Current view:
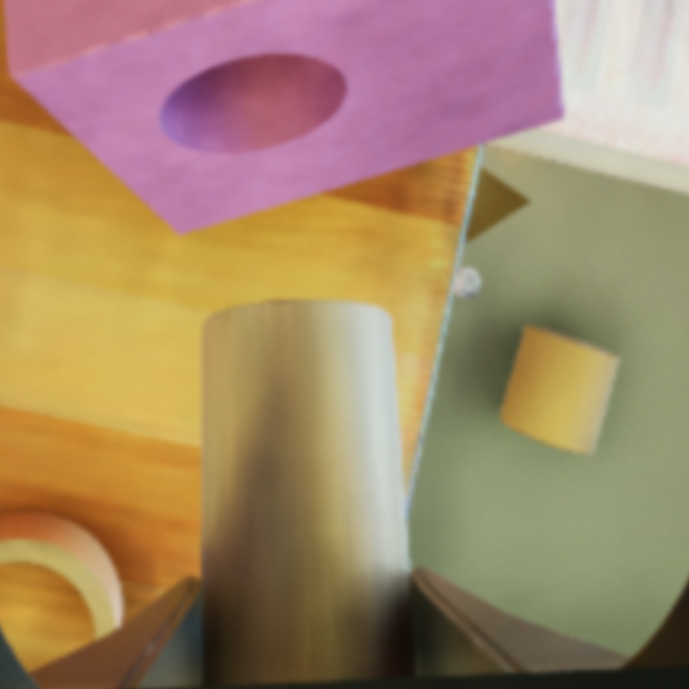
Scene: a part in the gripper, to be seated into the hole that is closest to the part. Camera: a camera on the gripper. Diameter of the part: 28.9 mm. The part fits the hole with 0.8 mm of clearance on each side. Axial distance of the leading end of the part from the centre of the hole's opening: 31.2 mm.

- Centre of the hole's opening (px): (254, 106)
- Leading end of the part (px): (296, 318)
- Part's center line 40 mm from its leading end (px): (306, 614)
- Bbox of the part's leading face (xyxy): [202, 297, 390, 336]
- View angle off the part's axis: 78°
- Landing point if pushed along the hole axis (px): (259, 141)
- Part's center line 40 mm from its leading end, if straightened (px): (356, 607)

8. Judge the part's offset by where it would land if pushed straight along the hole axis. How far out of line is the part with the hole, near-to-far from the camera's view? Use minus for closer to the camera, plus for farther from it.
+12 mm

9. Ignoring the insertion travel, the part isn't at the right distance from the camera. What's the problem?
It's too far from the camera.

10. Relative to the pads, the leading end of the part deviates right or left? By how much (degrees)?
0°

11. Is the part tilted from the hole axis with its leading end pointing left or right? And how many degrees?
Right, 10°

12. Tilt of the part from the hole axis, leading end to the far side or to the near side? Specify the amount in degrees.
Near side, 6°
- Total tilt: 12°
